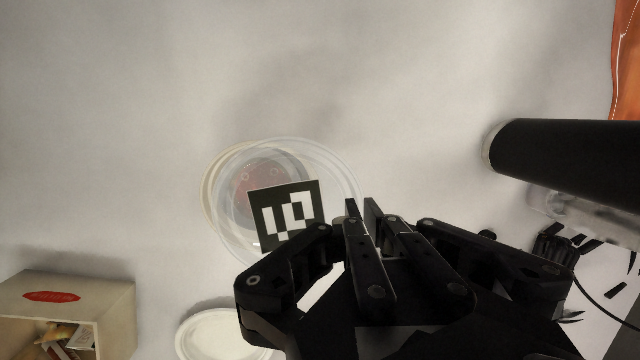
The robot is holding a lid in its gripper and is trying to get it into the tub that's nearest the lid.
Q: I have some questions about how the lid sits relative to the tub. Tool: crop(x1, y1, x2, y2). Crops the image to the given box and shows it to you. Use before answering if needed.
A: crop(130, 50, 440, 360)
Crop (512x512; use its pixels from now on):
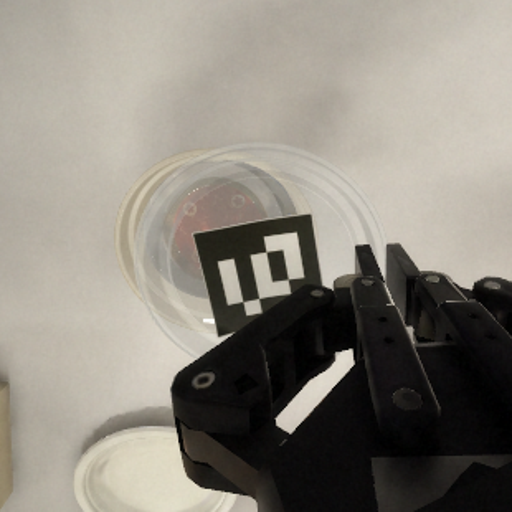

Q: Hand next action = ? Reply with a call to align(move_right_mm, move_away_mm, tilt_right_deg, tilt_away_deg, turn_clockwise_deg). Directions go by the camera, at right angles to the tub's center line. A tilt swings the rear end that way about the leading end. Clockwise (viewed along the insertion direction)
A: align(-25.0, 11.7, 4, 1, 0)
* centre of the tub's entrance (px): (219, 250)
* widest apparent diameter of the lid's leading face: 212 px
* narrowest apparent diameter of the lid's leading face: 193 px
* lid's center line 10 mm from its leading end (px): (262, 274)
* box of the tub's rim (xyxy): [119, 156, 313, 330]
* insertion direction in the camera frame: [-0.09, -0.31, 0.95]
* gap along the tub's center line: 30 mm
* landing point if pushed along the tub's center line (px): (267, 242)
